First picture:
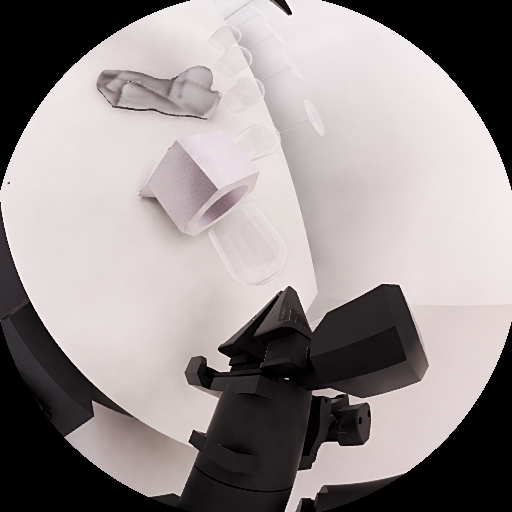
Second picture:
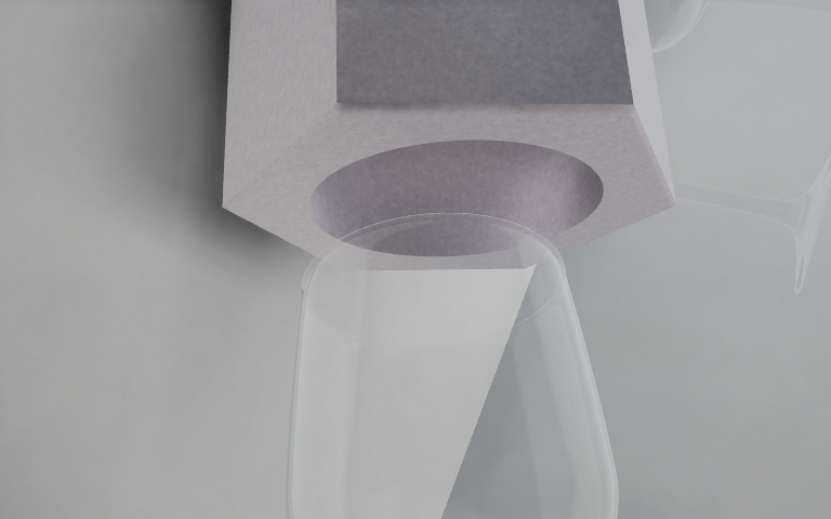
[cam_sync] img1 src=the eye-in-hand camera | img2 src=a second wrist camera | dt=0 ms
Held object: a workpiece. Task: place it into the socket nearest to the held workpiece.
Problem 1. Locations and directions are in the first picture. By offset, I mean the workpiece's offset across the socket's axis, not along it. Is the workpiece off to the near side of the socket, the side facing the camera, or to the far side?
far

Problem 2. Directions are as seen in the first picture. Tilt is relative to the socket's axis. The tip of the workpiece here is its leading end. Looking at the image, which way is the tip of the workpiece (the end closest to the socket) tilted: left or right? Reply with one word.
right

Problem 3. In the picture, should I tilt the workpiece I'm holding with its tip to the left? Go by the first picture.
Yes

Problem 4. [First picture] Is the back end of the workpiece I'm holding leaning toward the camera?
Yes.

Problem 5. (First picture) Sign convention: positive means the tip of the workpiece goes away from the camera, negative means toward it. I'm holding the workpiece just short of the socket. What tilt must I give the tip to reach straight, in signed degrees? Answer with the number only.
-12
